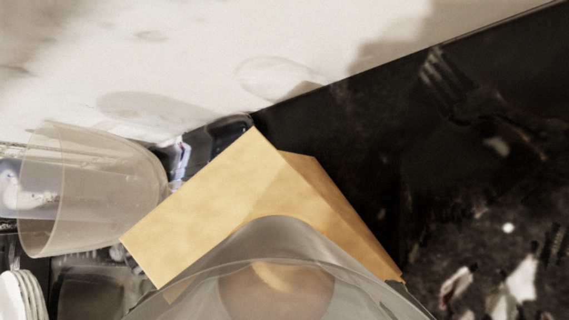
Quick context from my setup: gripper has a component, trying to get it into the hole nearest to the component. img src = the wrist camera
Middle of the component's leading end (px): [276, 277]
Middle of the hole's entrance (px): [277, 277]
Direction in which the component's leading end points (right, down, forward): [-0.02, 0.13, 0.99]
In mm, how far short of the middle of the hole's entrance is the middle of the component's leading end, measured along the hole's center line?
Unclear when looking along the axis: probably 0 to 20 mm. A look from the side would help.
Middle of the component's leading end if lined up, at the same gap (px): [277, 278]
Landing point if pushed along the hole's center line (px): [276, 277]
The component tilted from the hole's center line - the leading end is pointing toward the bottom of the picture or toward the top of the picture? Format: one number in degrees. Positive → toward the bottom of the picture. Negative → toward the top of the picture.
-9
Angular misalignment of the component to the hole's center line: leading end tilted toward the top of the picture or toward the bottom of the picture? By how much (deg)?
Up, 9°
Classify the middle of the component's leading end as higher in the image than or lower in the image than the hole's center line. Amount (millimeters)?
Higher, 0.1 mm
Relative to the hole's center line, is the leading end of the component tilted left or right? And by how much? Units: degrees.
Left, 1°
